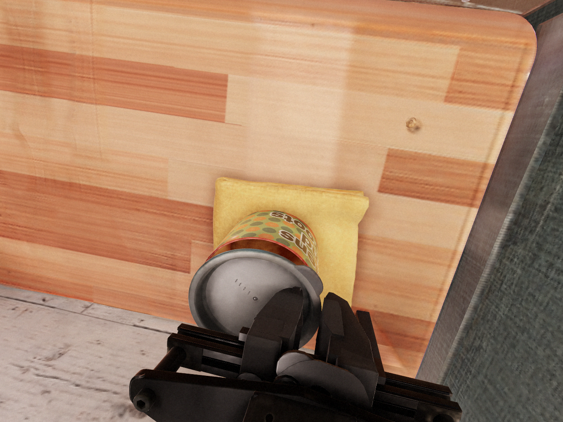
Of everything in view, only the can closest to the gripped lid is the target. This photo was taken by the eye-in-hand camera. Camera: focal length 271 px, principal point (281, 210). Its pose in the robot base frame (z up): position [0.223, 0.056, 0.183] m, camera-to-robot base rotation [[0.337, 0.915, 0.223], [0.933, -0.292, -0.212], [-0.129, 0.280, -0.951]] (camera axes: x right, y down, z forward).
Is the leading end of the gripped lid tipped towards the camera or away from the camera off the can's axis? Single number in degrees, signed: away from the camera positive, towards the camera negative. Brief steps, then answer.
If it were straight, the gripped lid would be seen about 37° from end-on
It's seen about 42° from end-on
Its tail end leans 42 - 37 = 5° away from the camera, so its leading end points towards the camera
Answer: -5

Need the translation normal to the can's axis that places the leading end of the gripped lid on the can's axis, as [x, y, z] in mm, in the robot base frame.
[-1.6, 0.6, 0.0]

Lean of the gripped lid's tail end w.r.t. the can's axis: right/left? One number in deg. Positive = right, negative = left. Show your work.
Leading end at (255, 300)
10 mm back along its center line: (251, 314)
If it were straight, that would be at (251, 312)
The difference has a component of 1.1 px right
At about 2.09 px/mm, that's 1.1 / 2.09 = 0.5 mm
Its tail end leans asin(0.5 / 10) = 3° that way, so its leading end points left
Answer: +3

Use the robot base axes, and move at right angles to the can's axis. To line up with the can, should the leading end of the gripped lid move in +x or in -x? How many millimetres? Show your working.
Move right ≈ -0.5 mm, along [0.63, 0.78, 0.00]
Move away from the camera ≈ -1.6 mm, along [0.78, -0.63, 0.00]
x: -0.5 × 0.63 + -1.6 × 0.78 = -1.6 mm
Answer: 1.6 mm -x

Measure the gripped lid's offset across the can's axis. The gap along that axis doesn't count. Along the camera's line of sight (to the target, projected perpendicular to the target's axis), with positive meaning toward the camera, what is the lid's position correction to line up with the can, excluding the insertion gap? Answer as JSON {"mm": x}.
{"mm": 1.6}

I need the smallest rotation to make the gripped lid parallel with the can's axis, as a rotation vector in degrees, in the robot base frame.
[-1, -6, 0]

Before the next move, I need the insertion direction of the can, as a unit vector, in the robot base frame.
[0.00, 0.00, -1.00]
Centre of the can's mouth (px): (257, 293)
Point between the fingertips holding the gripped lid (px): (310, 312)
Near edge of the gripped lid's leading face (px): (272, 256)
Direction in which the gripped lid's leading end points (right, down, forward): [0.11, -0.37, 0.92]
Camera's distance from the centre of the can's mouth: 14.8 cm
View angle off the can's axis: 36 degrees
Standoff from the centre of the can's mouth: 3.2 mm
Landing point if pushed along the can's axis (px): (257, 296)
